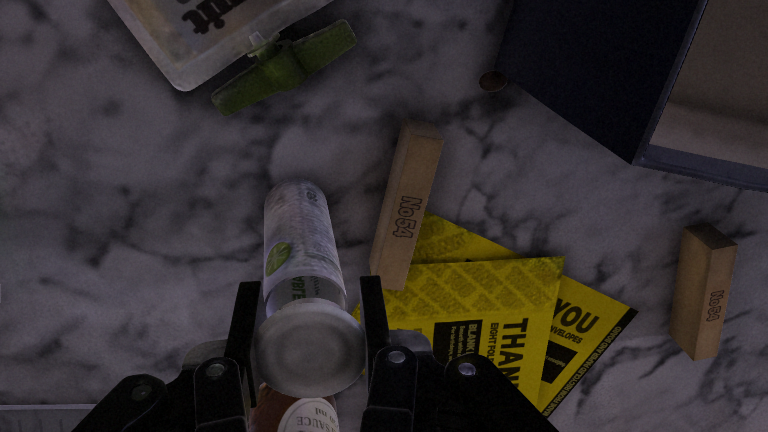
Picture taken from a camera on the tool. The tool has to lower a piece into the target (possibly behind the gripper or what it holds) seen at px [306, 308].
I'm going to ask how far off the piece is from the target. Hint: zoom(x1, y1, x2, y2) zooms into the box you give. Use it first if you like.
zoom(210, 200, 410, 400)
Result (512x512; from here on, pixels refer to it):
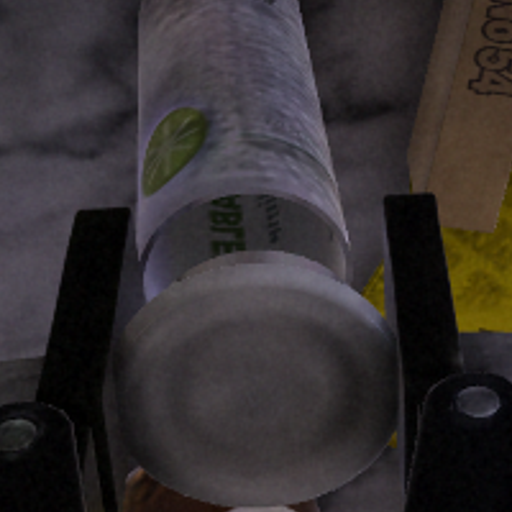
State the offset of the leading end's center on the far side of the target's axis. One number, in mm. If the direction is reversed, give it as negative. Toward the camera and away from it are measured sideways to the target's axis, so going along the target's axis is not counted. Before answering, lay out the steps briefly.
Leading end at [258, 341], target at [245, 278]
Gap along the axis ≈ 22.9 mm
Pushed straight in, it lands at [248, 236]
Its miss has a component of 41.4 px closer to the camera
Scale that way ≈ 5.99 px/mm
Offset = 41.4 / 5.99 = 6.9 mm
So: -6.9
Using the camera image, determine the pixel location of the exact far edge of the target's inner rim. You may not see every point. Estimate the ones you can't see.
[253, 358]
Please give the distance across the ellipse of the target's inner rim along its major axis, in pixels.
203 px
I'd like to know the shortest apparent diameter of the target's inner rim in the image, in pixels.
162 px
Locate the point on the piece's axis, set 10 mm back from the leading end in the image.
[257, 395]
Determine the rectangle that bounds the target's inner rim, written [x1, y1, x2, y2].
[143, 193, 345, 358]
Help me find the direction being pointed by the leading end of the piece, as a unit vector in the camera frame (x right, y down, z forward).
[-0.09, -0.46, 0.88]
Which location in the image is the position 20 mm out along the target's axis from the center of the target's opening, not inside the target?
[254, 371]
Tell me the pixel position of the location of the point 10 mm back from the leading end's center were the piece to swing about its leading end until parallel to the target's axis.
[264, 394]
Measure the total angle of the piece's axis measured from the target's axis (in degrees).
4°
